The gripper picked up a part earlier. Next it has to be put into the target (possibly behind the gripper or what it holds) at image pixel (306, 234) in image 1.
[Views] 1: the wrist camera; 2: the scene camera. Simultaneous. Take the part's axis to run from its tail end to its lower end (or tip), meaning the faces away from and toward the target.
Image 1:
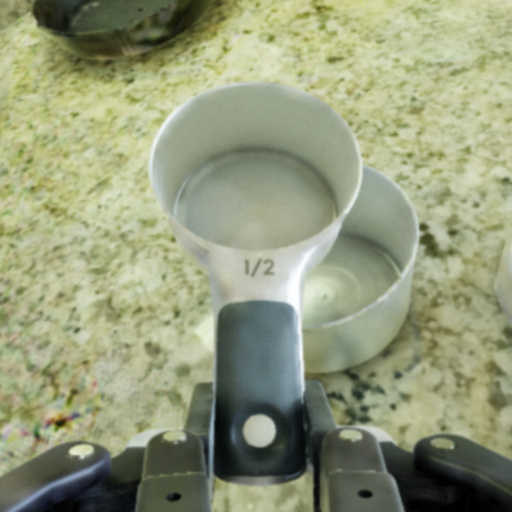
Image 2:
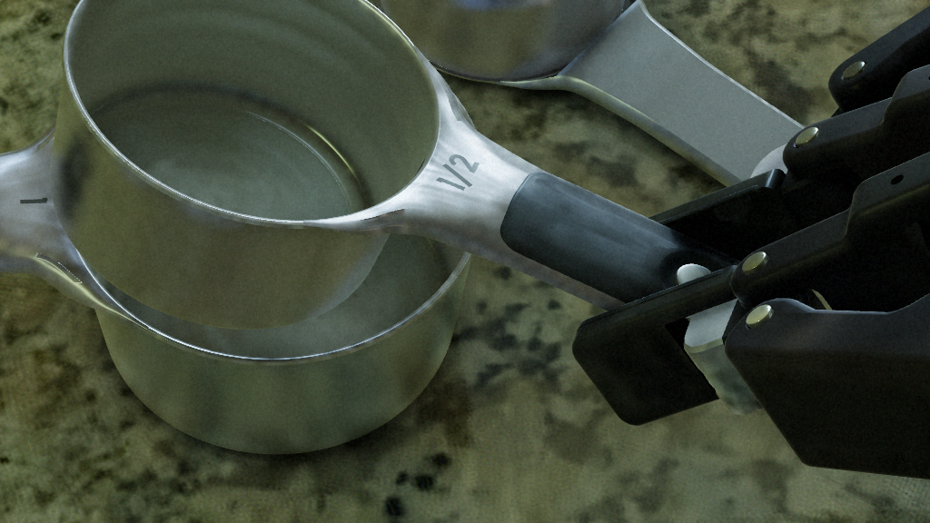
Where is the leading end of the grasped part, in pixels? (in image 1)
[255, 213]

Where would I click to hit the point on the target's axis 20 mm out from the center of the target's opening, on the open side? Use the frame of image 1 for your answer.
[296, 201]

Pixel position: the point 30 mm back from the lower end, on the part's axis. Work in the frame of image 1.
[255, 167]

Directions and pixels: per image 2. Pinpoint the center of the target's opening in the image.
[275, 181]

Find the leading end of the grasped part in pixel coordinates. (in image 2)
[215, 206]

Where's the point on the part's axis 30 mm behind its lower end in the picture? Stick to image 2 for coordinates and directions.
[251, 98]

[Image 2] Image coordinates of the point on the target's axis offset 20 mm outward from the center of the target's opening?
[272, 121]

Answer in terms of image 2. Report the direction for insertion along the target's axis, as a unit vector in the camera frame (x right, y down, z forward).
[-0.04, 0.56, 0.83]

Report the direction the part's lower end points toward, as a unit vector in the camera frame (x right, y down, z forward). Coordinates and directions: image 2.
[-0.29, 0.66, 0.69]

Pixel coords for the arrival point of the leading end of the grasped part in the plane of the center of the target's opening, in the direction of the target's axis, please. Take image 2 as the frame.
[217, 240]

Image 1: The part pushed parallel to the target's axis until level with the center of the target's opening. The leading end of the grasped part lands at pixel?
[262, 232]

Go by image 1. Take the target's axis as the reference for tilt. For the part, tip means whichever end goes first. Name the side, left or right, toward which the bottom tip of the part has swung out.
left

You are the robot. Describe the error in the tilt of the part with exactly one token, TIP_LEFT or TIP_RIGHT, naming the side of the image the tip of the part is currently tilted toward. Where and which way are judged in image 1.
TIP_LEFT

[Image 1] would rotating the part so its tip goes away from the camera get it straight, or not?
no

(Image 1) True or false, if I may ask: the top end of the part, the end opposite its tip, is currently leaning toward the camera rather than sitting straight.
True

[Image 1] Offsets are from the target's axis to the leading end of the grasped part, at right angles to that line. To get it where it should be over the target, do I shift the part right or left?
right

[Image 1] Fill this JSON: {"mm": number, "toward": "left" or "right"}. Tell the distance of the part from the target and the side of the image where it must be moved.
{"mm": 16.4, "toward": "right"}

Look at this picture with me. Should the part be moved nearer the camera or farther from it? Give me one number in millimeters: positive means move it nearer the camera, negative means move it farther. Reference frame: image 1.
+8.3 mm
